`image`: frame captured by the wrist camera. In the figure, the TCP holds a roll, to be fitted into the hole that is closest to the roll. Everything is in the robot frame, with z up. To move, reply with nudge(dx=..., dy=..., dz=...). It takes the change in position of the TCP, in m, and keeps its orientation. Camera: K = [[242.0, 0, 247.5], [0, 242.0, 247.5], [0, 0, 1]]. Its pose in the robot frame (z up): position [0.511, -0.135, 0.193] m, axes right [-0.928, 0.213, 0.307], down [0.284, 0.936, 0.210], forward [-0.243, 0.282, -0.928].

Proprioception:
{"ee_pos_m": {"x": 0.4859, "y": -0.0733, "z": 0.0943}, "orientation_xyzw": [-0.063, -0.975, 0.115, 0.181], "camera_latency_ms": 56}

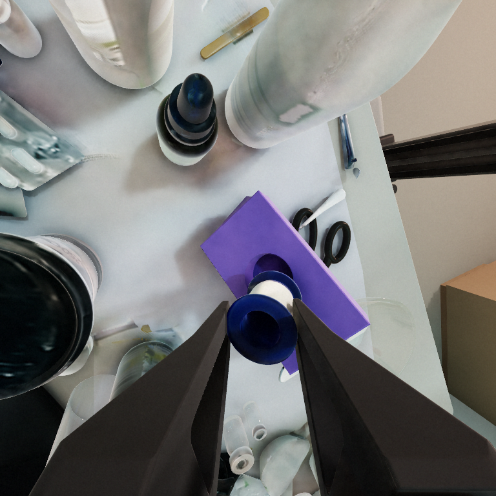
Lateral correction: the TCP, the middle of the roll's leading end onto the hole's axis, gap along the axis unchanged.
nudge(dx=0.0030, dy=-0.0089, dz=-0.0064)
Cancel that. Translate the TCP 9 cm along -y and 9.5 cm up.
nudge(dx=0.0000, dy=-0.0900, dz=0.0950)
